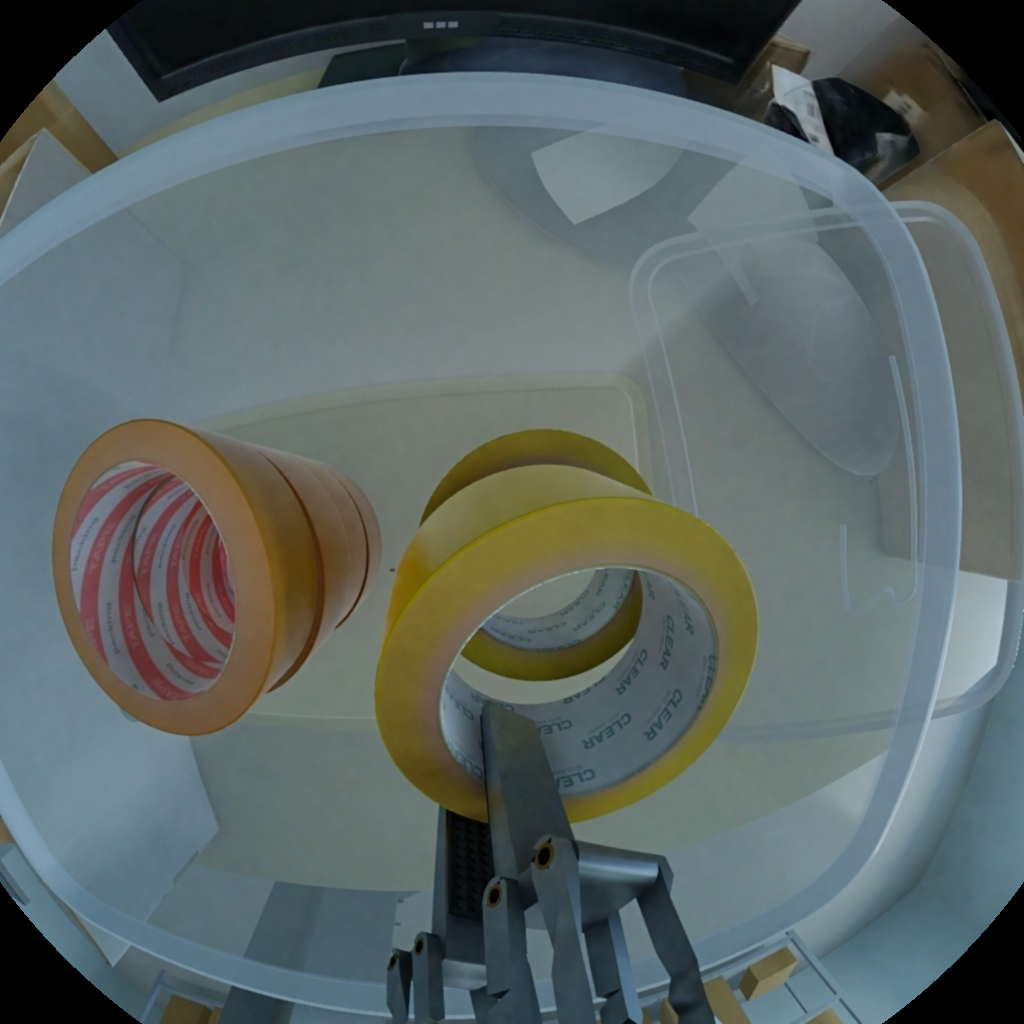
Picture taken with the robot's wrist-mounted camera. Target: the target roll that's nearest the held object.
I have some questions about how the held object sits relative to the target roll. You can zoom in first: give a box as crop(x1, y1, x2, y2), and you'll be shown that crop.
crop(290, 340, 810, 860)
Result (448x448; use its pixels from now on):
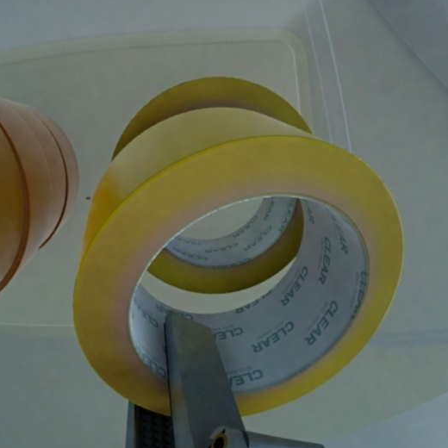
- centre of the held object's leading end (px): (216, 234)
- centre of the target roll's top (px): (221, 189)
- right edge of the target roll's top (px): (325, 186)
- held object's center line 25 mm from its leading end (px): (230, 261)
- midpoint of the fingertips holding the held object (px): (170, 349)
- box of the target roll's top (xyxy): [107, 75, 325, 293]

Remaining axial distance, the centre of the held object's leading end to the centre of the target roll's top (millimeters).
Unclear when looking along the axis: roughly 12 to 32 mm. A look from the side would help.
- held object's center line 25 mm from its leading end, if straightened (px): (227, 250)
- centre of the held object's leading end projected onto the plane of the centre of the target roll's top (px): (210, 224)

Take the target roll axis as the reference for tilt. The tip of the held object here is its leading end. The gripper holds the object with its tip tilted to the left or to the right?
The tip is tilted to the left.

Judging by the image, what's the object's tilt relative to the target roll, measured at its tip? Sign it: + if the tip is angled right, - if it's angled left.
-4°

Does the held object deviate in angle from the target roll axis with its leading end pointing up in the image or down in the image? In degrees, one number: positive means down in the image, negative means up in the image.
-11

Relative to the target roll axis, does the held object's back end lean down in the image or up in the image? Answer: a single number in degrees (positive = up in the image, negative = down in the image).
-11

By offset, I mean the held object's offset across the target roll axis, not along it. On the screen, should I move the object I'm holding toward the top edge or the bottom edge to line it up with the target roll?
top

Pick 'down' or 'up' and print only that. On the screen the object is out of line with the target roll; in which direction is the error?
down
